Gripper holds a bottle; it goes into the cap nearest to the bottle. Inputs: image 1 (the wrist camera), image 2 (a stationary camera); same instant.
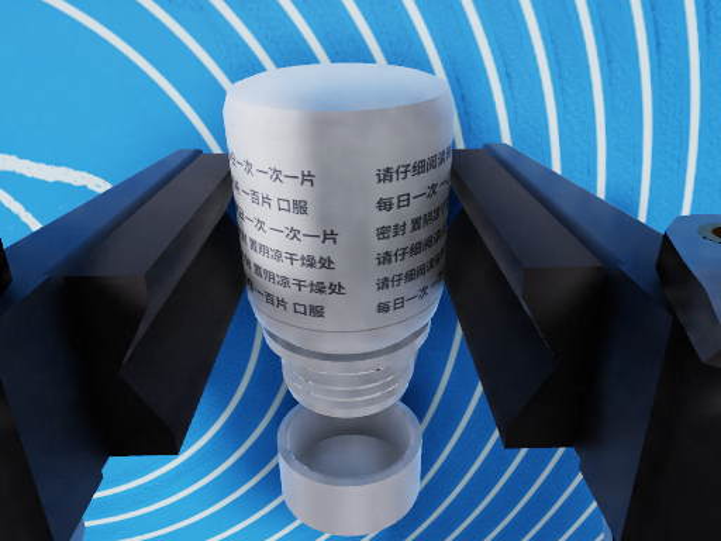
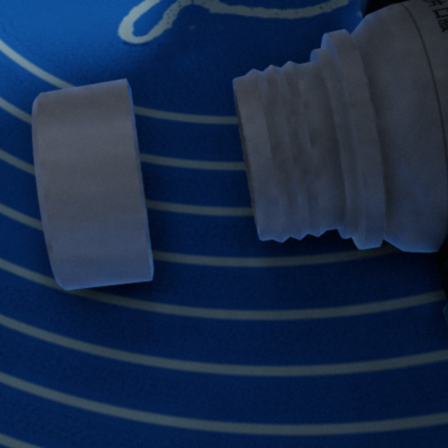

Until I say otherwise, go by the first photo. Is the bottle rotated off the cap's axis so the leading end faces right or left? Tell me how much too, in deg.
0°
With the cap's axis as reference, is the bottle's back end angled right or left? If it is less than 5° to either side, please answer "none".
none
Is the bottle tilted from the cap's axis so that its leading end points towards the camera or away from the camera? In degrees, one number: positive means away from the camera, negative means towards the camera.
+5
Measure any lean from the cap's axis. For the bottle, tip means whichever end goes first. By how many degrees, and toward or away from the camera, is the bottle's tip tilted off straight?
5 degrees, away from the camera.
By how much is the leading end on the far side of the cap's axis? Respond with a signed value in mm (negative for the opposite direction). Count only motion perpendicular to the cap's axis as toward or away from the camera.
-1.9
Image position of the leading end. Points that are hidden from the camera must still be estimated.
[348, 375]
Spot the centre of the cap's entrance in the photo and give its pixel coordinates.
[349, 430]
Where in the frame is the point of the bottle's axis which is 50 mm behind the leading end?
[340, 134]
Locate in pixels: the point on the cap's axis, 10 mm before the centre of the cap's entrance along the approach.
[348, 393]
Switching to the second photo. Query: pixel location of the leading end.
[246, 160]
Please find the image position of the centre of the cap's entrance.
[142, 180]
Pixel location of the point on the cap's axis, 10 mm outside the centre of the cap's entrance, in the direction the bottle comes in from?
[207, 171]
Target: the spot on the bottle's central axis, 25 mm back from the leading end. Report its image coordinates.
[422, 127]
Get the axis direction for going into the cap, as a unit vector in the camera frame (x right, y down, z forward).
[-0.97, 0.12, 0.19]
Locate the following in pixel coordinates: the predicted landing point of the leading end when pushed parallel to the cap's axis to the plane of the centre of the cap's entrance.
[141, 174]
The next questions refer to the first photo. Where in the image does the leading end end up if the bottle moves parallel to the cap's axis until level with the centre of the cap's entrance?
[350, 436]
